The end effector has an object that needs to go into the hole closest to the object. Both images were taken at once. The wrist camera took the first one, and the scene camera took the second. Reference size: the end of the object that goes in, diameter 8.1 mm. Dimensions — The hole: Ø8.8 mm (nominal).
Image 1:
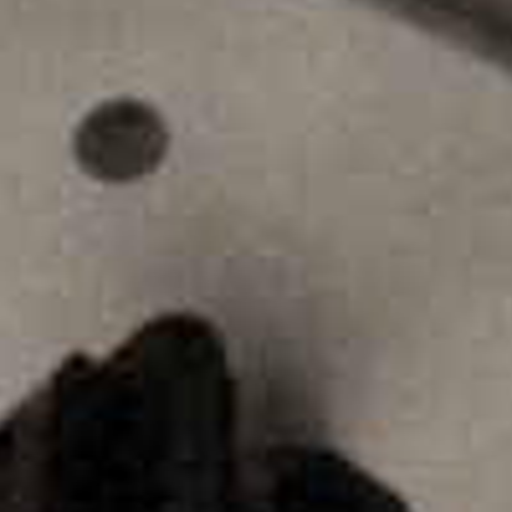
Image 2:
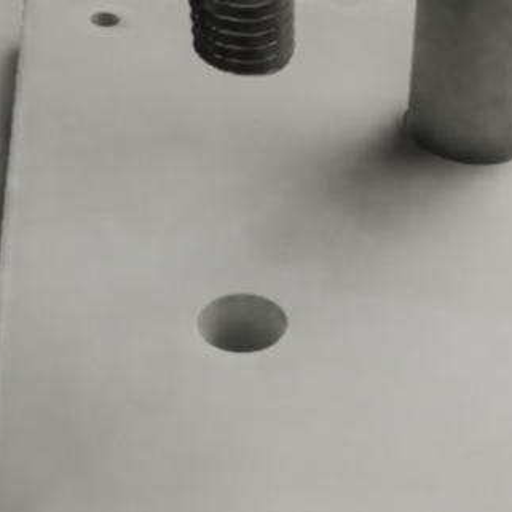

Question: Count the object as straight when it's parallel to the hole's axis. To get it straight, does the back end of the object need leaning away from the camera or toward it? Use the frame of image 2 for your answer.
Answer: Away from the camera

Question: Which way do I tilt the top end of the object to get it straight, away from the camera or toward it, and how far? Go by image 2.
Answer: Away from the camera, 7 degrees

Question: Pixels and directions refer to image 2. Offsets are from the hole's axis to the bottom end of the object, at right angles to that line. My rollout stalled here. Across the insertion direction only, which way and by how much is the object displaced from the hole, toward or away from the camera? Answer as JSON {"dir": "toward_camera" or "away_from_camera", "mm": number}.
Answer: {"dir": "away_from_camera", "mm": 1.7}

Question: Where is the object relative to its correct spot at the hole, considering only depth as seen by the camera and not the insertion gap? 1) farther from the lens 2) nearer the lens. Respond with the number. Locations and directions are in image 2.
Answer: 1

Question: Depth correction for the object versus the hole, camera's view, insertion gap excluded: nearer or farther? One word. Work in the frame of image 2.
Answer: nearer

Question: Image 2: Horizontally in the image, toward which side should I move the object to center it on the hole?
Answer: The left.

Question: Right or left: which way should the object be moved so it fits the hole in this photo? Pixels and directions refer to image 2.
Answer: left

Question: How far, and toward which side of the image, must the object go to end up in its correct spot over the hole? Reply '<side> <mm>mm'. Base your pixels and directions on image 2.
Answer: left 1.7mm
